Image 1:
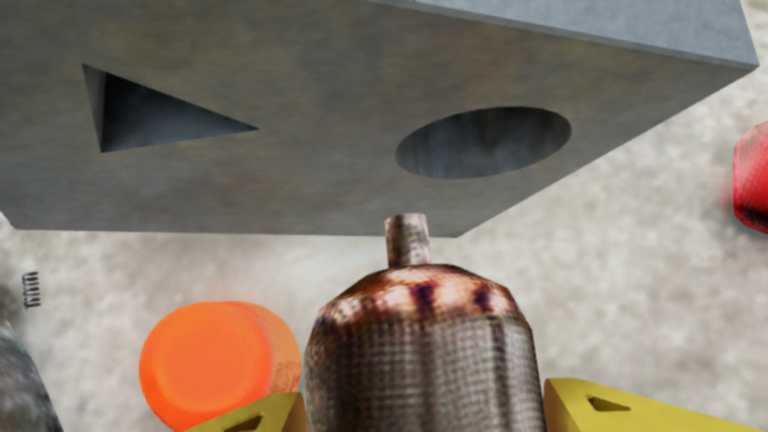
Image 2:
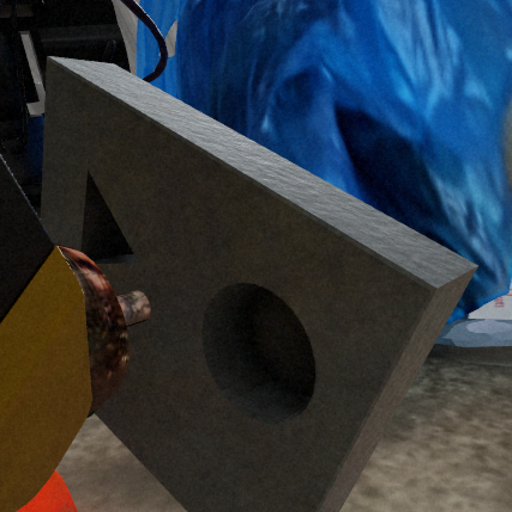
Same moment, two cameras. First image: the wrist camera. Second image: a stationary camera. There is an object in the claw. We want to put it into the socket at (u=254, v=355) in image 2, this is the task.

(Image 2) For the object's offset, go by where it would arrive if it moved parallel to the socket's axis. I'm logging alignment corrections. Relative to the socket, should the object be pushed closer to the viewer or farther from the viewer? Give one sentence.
It should be pushed closer to the viewer.

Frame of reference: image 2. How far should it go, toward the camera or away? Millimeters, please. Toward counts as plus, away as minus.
+9.2 mm

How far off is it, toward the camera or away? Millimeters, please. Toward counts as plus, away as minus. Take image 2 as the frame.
-9.2 mm

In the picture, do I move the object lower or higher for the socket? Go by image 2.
Move it lower in the picture.

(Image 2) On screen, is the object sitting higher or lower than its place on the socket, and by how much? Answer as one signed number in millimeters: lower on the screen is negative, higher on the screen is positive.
+19.0 mm

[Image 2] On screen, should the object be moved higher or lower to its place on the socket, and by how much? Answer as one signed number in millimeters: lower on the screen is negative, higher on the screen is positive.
-19.0 mm
